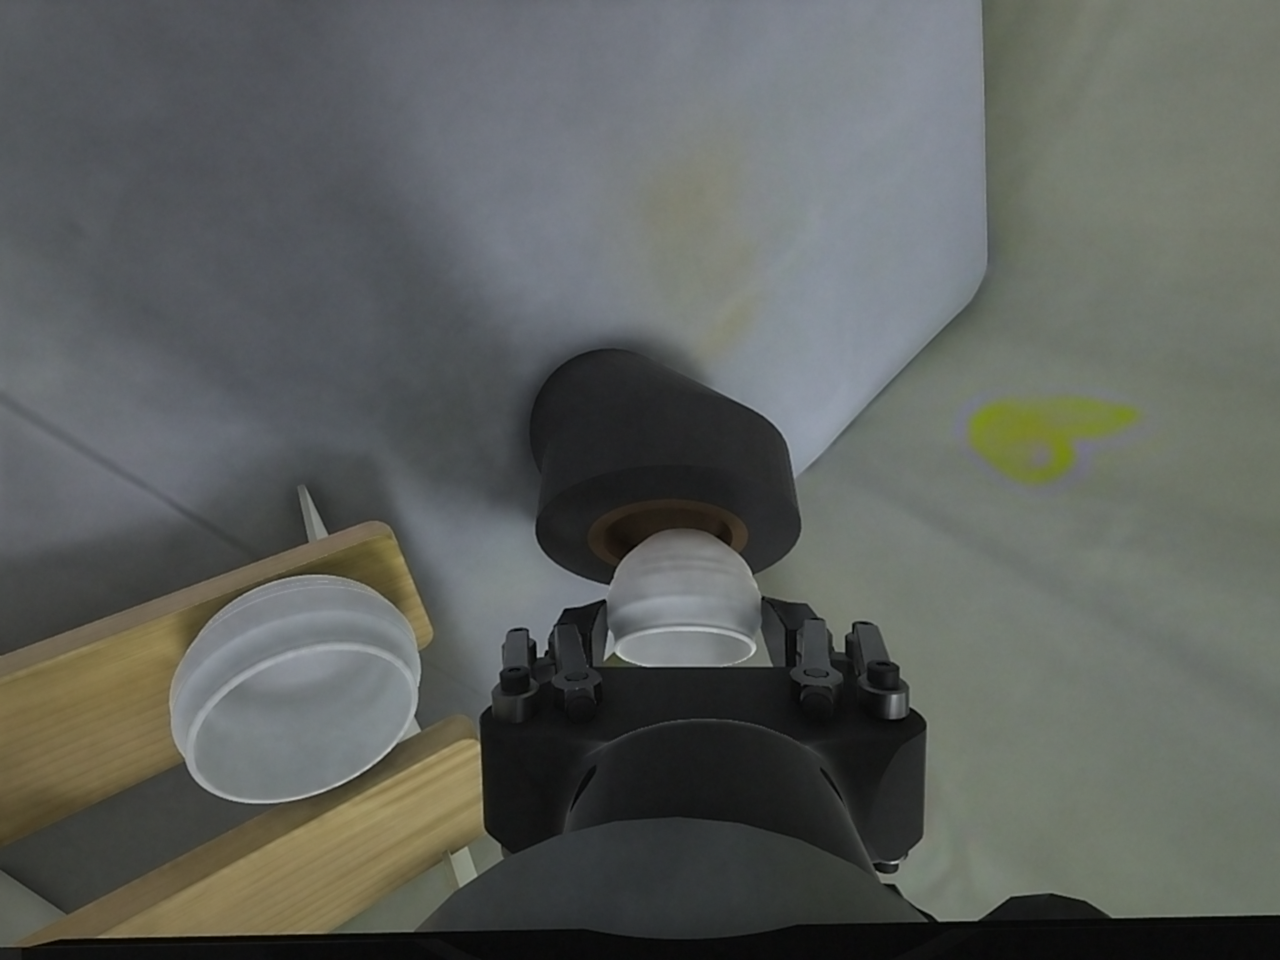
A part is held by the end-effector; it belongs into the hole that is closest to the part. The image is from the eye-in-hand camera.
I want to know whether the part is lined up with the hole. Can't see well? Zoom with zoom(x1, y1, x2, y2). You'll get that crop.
zoom(520, 410, 850, 740)
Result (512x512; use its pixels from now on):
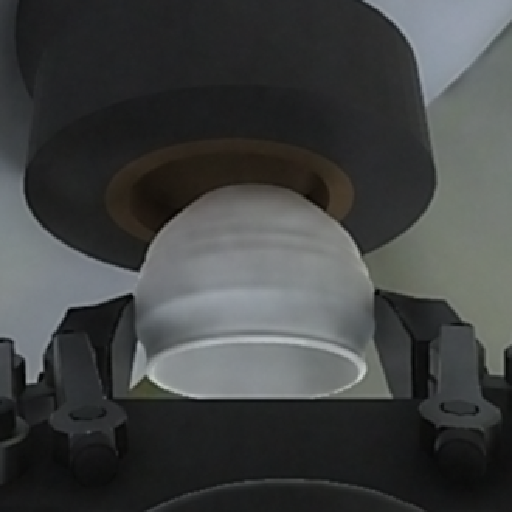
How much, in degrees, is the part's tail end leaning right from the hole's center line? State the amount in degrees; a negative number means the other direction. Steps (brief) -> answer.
Leading end at [250, 209]
30 mm back along its center line: [253, 316]
If it were straight, that would be at [255, 315]
The difference has a component of 1.6 px left
At about 3.97 px/mm, that's 1.6 / 3.97 = 0.4 mm
Its tail end leans asin(0.4 / 30) = 1° that way, so its leading end points right
Answer: -1
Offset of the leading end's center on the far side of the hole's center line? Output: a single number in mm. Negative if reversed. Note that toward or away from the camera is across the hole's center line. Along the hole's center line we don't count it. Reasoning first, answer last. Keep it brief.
Leading end at [250, 209], hole at [228, 203]
Gap along the axis ≈ 4.0 mm
Pushed straight in, it lands at [250, 196]
Its miss has a component of 6.6 px toward the camera
Scale that way ≈ 1.7 px/mm
Offset = 6.6 / 1.7 = 3.9 mm
Answer: -3.9
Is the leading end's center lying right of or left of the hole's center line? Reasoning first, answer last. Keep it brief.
Leading end at [250, 209], hole at [228, 203]
Gap along the axis ≈ 4.0 mm
Pushed straight in, it lands at [250, 196]
Its miss has a component of 21.8 px right
Scale that way ≈ 3.64 px/mm
Offset = 21.8 / 3.64 = 6.0 mm
Answer: right
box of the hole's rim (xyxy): [128, 151, 330, 246]
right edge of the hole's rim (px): [330, 200]
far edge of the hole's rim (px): [230, 246]
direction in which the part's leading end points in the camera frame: [0.02, -0.84, 0.54]
